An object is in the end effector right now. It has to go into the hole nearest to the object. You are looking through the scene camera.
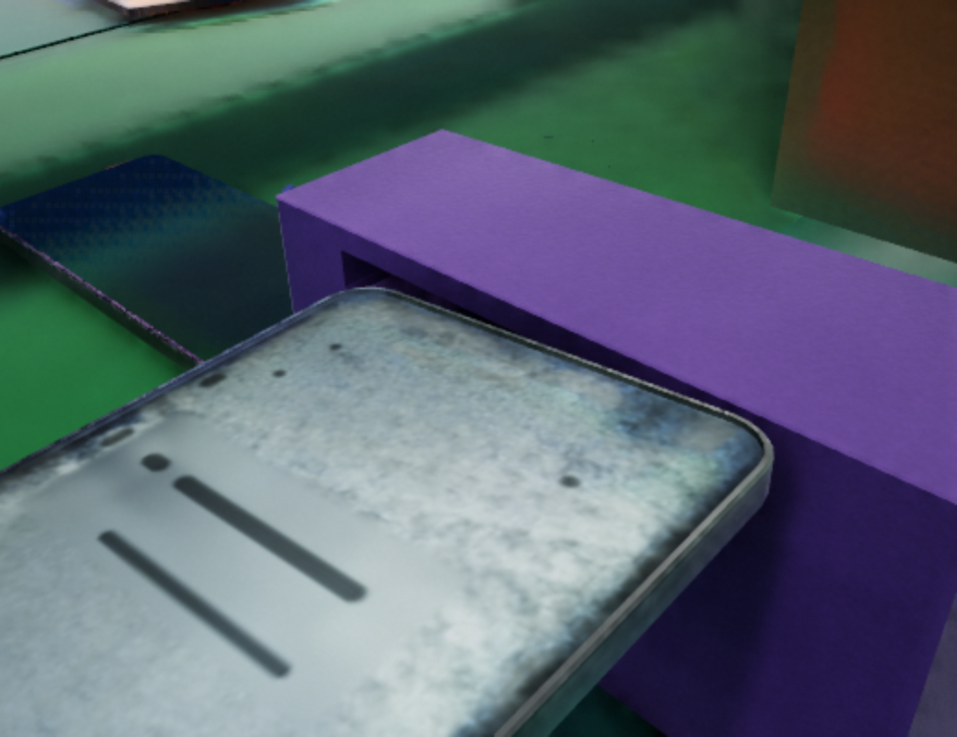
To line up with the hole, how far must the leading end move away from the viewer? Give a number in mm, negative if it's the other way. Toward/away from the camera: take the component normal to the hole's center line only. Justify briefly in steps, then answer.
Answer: Leading end at (544, 364), hole at (488, 344)
Gap along the axis ≈ 7.0 mm
Pushed straight in, it lands at (575, 346)
Its miss has a component of 73.2 px toward the viewer
Scale that way ≈ 3.89 px/mm
Offset = 73.2 / 3.89 = 18.8 mm
=> 18.8

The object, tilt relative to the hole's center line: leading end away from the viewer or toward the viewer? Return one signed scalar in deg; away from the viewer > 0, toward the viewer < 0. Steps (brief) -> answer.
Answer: If it were straight, the object would be seen about 51° from end-on
It's seen about 46° from end-on
Its back end leans 51 - 46 = 5° toward the viewer, so its leading end points away from the viewer
=> 5

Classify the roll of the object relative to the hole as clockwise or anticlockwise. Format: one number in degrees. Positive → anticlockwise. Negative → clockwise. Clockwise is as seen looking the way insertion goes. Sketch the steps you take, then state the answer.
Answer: Across its leading end, its midline runs from (380, 301) to (765, 447)
Matched to the hole, that would run from (379, 297) to (764, 452)
So it's rolled about 1° anticlockwise
=> 1

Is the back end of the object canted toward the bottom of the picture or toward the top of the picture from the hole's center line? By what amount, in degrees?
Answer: Down, 3°
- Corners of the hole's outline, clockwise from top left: (340, 249), (691, 415), (685, 471), (345, 294)
